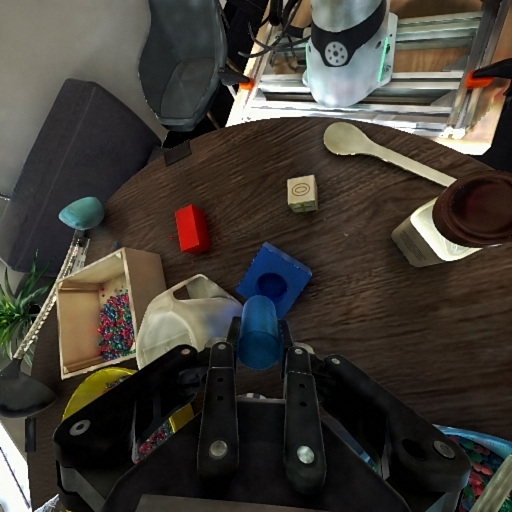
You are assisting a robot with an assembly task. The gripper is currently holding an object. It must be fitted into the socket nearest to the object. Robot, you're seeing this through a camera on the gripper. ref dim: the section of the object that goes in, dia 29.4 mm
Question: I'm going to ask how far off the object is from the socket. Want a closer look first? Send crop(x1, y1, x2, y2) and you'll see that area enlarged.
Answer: crop(190, 240, 320, 370)
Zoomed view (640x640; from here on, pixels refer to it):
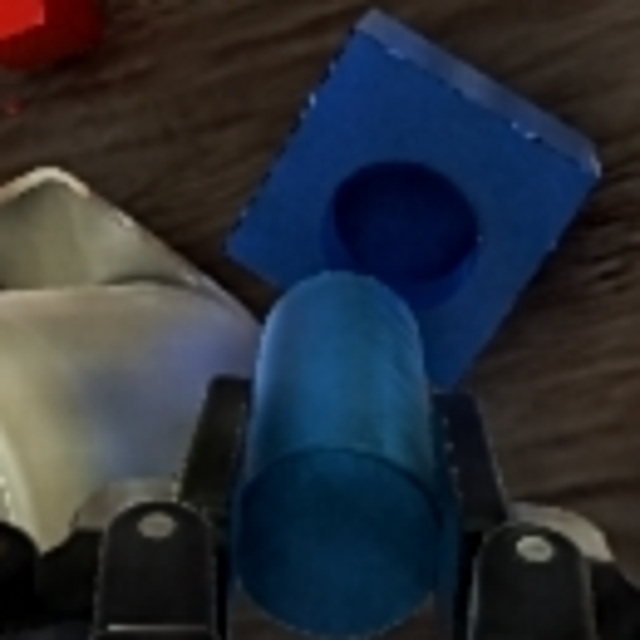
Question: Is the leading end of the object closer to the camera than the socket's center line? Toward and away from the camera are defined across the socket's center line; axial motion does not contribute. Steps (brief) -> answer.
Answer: Leading end at [341, 344], socket at [398, 237]
Gap along the axis ≈ 22.4 mm
Pushed straight in, it lands at [358, 298]
Its miss has a component of 70.8 px farther from the camera
Scale that way ≈ 4.57 px/mm
Offset = 70.8 / 4.57 = 15.5 mm
=> No
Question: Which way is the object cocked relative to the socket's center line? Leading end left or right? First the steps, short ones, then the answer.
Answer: Leading end at [341, 344]
50 mm back along its center line: [337, 503]
If it were straight, that would be at [287, 492]
The difference has a component of 51.1 px right
At about 7.07 px/mm, that's 51.1 / 7.07 = 7.2 mm
Its rear end leans asin(7.2 / 50) = 8° that way, so its leading end points left
=> Left
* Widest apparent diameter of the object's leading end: 157 px
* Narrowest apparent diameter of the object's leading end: 144 px
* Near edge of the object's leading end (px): [365, 273]
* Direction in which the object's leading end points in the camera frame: [0.03, -0.21, 0.98]
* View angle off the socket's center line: 20°
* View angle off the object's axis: 26°
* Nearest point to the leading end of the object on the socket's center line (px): [386, 277]
